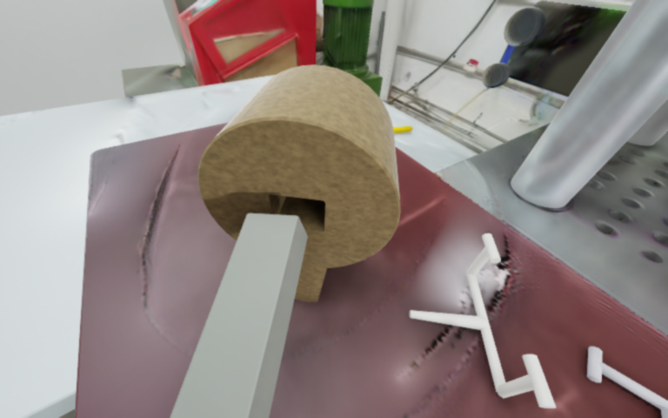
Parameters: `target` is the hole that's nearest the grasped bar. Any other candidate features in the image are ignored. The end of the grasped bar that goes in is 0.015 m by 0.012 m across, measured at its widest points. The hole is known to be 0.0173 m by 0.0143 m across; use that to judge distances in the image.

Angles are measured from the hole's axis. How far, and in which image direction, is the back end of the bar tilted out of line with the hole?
3° to the right

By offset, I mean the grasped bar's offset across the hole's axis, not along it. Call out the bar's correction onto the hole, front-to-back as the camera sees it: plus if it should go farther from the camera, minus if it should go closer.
+2.2 mm

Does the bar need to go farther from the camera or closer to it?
Farther from the camera, by 2.2 mm.

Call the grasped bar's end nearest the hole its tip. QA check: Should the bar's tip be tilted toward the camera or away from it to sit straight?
The tip should be tilted 12° away from the camera.

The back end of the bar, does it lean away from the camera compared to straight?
Yes

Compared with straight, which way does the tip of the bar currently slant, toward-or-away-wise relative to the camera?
Toward the camera

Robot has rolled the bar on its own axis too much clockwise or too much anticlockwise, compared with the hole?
anticlockwise

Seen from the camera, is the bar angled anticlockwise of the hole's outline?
Yes

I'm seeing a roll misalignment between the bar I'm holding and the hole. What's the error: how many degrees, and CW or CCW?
8° CCW

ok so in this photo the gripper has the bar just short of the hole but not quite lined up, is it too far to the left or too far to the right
too far to the left

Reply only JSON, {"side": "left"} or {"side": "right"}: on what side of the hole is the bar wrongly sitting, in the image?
{"side": "left"}

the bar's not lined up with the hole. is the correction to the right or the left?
to the right
